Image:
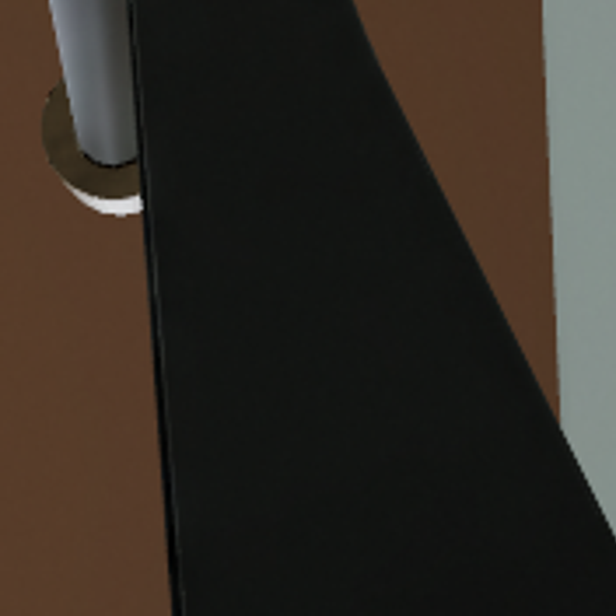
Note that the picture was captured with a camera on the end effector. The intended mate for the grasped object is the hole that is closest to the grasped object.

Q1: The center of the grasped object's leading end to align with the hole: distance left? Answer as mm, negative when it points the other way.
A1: 0
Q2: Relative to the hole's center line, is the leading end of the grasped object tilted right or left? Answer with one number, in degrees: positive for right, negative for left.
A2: 0
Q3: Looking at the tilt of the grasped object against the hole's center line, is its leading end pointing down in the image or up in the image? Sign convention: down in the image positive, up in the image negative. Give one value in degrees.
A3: 5
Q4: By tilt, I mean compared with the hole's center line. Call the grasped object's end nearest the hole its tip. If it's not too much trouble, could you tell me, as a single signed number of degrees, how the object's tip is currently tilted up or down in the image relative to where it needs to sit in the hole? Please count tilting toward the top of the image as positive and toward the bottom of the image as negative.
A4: -5°
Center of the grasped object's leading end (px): (112, 128)
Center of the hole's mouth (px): (113, 127)
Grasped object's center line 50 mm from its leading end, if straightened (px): (104, 98)
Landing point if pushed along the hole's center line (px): (113, 131)
